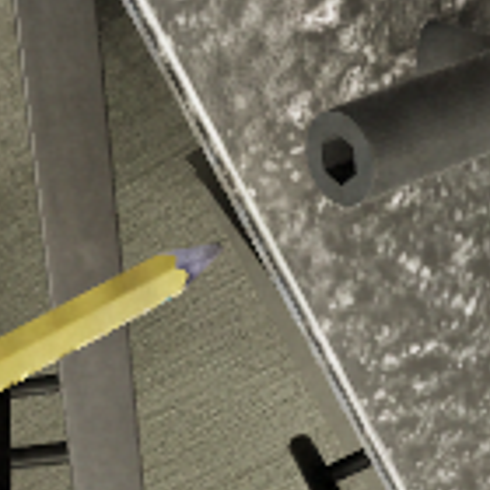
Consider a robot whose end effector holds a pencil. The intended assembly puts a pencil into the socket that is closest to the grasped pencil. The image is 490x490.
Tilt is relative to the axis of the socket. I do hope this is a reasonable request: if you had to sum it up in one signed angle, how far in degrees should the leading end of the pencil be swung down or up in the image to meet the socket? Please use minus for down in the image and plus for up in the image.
-6°

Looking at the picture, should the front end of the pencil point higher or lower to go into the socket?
lower

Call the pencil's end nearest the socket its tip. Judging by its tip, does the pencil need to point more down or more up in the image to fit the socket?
down

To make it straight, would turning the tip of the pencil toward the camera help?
Yes

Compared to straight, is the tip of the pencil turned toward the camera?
No

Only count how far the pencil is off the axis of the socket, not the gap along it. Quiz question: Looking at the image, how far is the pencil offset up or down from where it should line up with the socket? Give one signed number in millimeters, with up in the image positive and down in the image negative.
-6.5 mm
